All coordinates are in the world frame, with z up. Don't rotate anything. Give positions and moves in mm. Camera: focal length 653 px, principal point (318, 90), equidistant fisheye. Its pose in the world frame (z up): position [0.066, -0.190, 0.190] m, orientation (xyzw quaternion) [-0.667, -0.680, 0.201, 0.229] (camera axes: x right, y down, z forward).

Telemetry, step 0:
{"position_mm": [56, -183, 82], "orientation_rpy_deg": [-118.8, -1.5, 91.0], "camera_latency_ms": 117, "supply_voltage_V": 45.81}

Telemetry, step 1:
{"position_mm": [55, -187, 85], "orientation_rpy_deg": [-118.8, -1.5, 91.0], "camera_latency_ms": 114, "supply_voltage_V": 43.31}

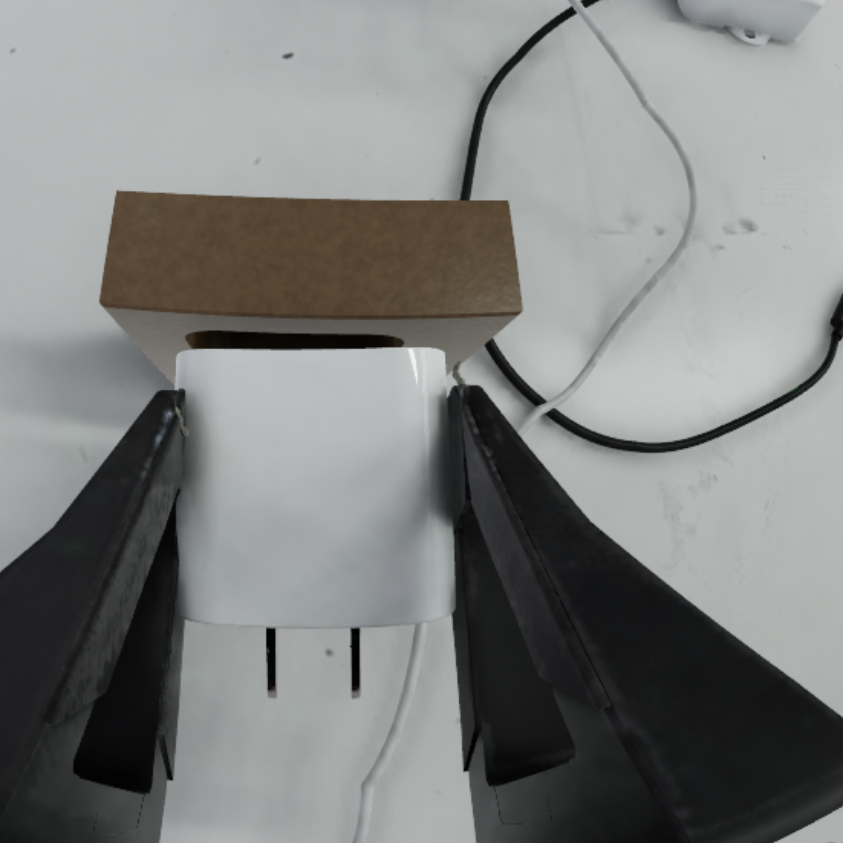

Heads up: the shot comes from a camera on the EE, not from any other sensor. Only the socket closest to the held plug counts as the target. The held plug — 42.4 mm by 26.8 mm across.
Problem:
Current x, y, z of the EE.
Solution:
[55, -187, 85]
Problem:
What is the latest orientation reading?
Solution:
[-118.8, -1.5, 91.0]
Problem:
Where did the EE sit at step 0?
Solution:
[56, -183, 82]
